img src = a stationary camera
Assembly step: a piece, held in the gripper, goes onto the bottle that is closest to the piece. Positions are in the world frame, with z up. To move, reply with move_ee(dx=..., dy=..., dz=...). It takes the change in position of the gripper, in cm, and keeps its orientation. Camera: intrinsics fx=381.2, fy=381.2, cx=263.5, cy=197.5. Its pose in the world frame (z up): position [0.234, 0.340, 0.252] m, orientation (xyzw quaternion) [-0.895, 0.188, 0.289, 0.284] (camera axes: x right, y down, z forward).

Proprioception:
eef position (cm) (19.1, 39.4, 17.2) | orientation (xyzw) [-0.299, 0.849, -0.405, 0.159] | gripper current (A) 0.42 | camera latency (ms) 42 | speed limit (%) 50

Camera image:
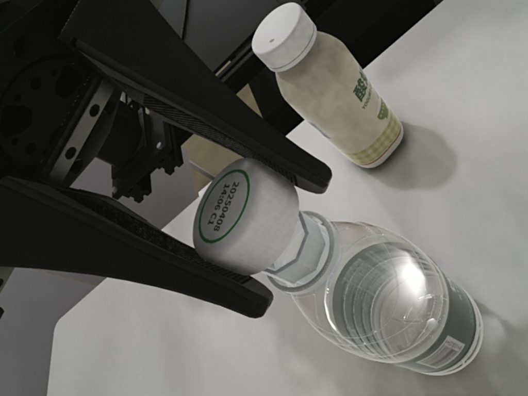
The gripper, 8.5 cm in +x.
move_ee(dx=8.5, dy=0.0, dz=0.0)

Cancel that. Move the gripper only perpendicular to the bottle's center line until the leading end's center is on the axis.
move_ee(dx=-0.8, dy=0.7, dz=0.0)
